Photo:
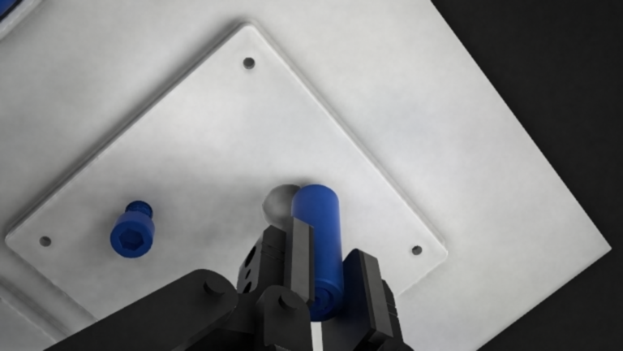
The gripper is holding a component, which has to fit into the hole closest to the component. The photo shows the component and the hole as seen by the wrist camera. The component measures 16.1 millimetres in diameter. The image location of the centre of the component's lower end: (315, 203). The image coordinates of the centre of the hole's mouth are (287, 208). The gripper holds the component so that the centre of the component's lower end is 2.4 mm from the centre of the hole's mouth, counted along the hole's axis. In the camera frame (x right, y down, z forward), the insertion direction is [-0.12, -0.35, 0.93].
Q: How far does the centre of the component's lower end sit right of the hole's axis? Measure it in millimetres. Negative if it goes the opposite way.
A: +10

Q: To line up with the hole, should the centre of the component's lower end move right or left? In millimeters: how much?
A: left, 10 mm

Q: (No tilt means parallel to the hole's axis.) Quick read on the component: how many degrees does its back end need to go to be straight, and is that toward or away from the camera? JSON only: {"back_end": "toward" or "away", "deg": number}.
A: {"back_end": "toward", "deg": 8}

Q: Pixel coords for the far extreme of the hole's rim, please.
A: (293, 229)

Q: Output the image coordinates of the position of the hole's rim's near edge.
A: (280, 185)

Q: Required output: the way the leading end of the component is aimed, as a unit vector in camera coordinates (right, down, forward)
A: [0.01, -0.51, 0.86]

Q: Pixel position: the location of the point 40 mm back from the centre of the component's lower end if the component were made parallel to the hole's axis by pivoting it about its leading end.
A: (333, 259)

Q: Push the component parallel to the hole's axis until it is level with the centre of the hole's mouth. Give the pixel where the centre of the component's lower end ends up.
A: (314, 200)
